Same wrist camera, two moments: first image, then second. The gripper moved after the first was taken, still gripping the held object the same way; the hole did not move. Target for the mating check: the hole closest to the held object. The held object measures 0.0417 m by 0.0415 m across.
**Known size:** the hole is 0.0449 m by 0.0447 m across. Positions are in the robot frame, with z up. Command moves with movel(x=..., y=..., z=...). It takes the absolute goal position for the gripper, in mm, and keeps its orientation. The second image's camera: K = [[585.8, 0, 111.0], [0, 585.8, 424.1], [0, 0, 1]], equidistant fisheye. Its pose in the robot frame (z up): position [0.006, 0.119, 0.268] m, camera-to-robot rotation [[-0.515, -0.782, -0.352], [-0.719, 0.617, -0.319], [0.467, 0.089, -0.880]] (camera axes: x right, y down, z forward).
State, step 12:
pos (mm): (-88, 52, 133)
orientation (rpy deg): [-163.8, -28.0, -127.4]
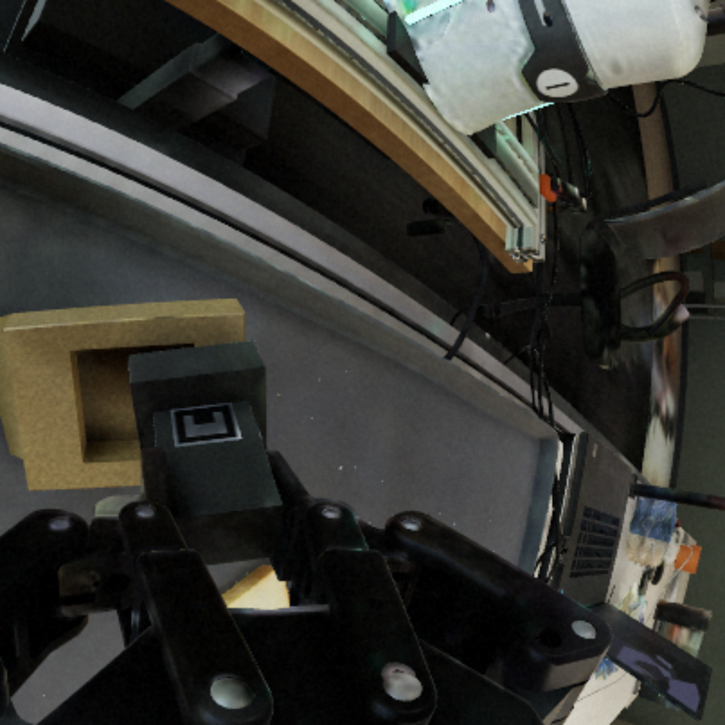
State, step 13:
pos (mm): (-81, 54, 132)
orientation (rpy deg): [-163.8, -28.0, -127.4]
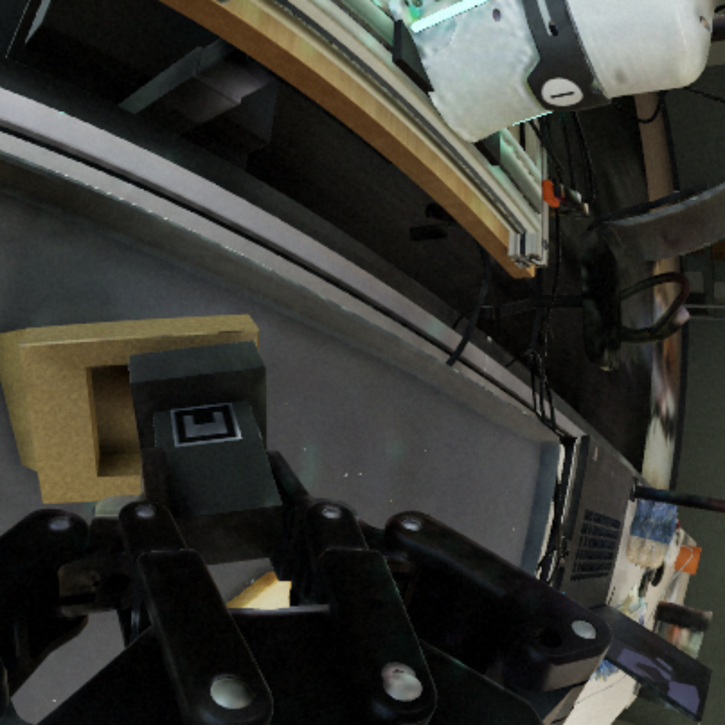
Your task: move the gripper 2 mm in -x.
movel(x=-83, y=54, z=132)
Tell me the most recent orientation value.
[-163.8, -28.0, -127.4]
